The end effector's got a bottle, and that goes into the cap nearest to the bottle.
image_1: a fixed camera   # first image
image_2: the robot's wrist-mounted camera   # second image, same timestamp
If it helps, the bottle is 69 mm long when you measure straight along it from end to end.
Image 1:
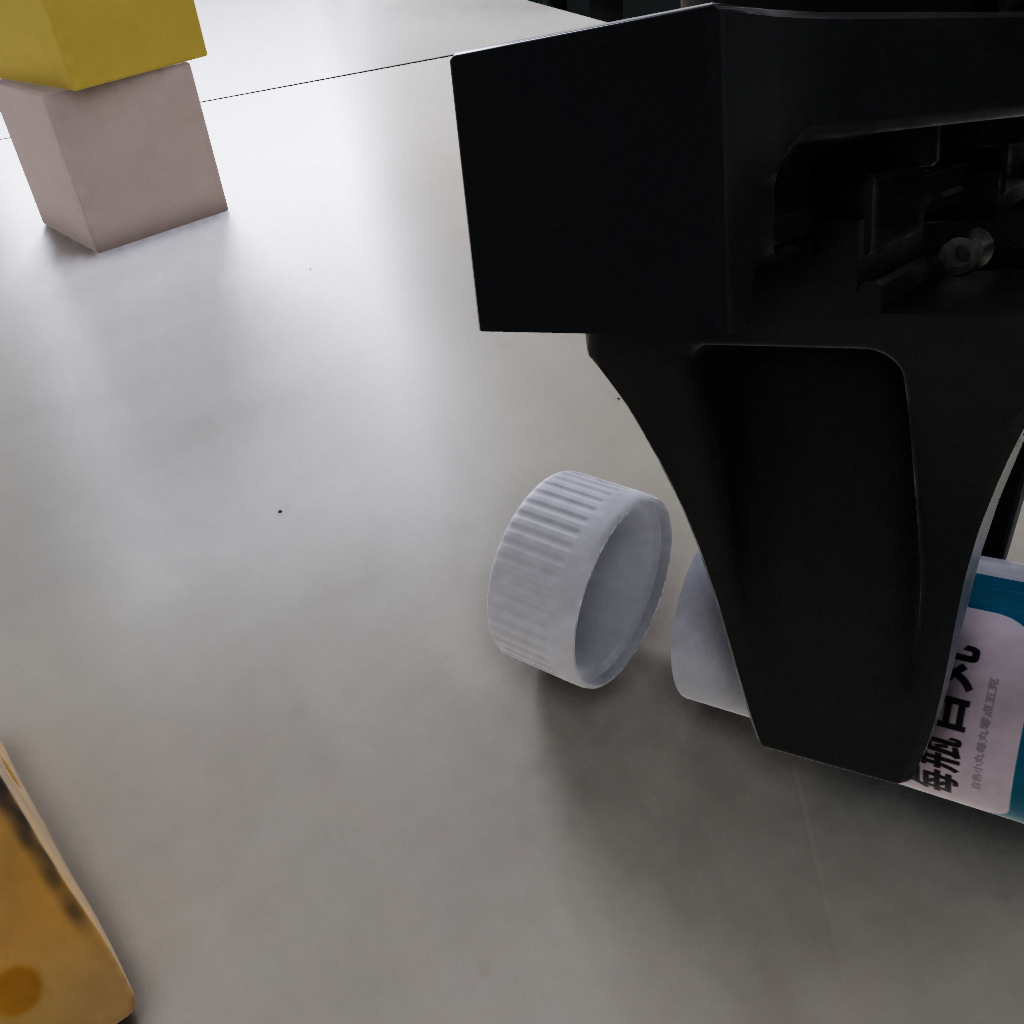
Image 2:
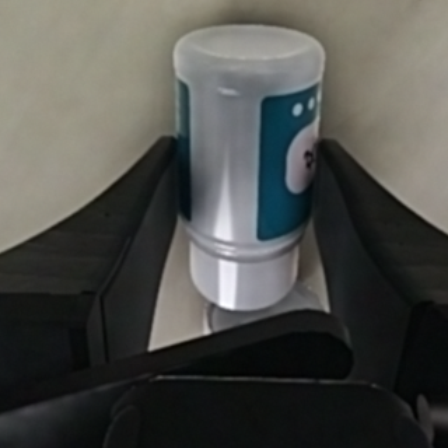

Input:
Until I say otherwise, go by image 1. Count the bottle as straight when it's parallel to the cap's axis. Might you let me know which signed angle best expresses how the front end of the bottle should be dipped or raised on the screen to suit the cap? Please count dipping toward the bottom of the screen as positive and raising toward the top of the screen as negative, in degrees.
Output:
-6°

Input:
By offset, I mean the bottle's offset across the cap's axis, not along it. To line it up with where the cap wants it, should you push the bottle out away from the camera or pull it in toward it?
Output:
Pull in

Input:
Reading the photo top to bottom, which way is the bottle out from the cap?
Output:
Toward the top

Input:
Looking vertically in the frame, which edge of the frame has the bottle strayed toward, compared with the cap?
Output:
The top edge

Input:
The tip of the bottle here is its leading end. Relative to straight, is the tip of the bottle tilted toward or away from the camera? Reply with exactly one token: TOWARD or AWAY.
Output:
AWAY

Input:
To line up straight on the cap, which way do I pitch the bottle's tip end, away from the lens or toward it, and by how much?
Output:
Toward the lens, 4°
